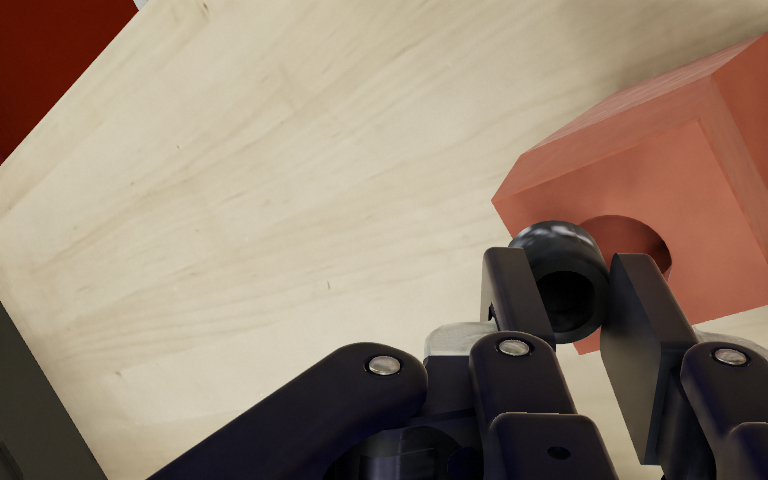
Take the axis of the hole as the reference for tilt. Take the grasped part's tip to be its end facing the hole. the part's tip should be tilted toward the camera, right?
yes
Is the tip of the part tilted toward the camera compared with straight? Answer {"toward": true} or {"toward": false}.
{"toward": false}
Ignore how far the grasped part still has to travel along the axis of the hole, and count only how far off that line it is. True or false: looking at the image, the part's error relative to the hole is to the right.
False
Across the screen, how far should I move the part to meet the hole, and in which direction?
12.1 mm to the right
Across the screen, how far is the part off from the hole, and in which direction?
12.1 mm to the left
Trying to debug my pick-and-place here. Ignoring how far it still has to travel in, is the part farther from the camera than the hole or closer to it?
Closer
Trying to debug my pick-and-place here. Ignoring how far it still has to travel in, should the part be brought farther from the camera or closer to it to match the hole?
Farther
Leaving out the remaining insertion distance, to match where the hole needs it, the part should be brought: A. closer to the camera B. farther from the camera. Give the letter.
B
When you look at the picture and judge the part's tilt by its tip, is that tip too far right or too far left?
The tip is too far left.
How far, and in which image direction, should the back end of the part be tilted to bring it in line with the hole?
17.0° to the left
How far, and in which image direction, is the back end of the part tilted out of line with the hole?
17.0° to the right
